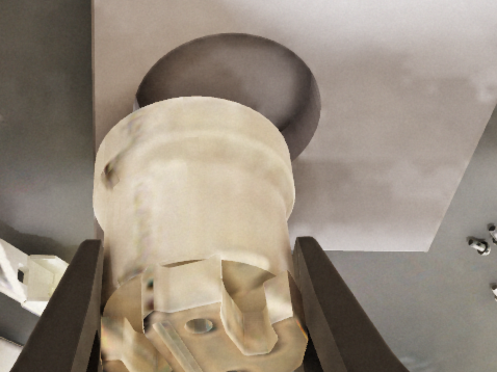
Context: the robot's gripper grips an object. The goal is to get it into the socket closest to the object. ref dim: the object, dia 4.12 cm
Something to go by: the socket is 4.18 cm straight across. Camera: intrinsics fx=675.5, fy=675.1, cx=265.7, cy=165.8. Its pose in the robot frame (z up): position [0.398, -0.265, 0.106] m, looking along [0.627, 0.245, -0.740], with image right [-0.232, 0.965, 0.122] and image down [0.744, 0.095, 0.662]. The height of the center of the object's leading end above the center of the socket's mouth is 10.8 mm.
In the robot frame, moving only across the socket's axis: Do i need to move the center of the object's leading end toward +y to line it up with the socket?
yes
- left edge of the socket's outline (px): (132, 125)
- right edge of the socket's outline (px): (322, 107)
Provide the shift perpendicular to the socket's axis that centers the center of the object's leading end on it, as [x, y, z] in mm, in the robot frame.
[-6.5, 7.0, 0.0]
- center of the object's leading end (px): (194, 168)
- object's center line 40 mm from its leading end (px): (201, 337)
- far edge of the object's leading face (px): (202, 229)
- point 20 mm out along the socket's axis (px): (236, 178)
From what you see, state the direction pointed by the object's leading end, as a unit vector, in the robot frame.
[-0.07, 0.00, -1.00]
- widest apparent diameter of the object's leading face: 194 px
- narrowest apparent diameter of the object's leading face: 137 px
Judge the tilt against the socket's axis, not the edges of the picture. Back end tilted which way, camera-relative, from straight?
Away from the camera.
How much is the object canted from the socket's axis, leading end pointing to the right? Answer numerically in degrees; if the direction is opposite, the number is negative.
1
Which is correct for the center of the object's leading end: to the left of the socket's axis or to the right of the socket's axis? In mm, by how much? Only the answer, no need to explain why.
left, 8.4 mm
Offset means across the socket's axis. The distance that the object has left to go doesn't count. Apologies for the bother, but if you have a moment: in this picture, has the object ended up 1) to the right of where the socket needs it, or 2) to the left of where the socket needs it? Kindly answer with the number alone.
2
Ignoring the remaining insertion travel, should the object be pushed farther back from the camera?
No.
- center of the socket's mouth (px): (228, 116)
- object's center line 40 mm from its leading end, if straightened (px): (204, 327)
